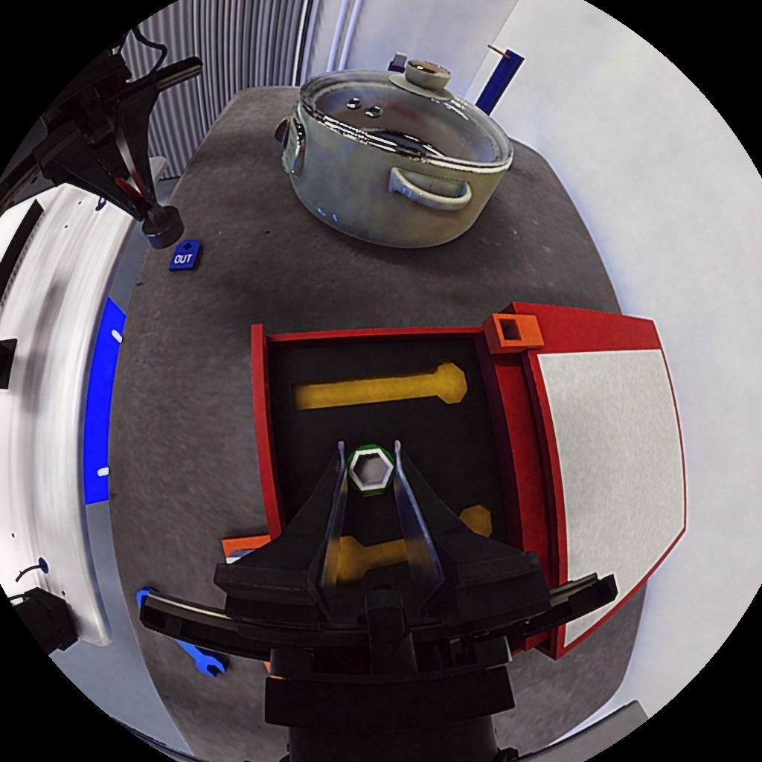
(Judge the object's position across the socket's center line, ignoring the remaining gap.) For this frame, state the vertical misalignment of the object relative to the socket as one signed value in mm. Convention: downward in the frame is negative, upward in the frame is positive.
+5.0 mm
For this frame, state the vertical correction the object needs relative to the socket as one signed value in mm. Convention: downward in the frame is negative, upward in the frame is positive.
-5.0 mm
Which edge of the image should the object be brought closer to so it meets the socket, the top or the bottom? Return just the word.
bottom
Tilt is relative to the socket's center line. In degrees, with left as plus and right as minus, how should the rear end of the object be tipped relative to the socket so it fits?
-9°
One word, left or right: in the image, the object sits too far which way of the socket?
left
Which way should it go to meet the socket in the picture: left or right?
Right
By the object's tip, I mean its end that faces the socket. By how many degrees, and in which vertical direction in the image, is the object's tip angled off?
5° up
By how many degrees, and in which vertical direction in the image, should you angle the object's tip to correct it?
5° down
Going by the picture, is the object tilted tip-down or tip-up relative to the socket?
tip-up
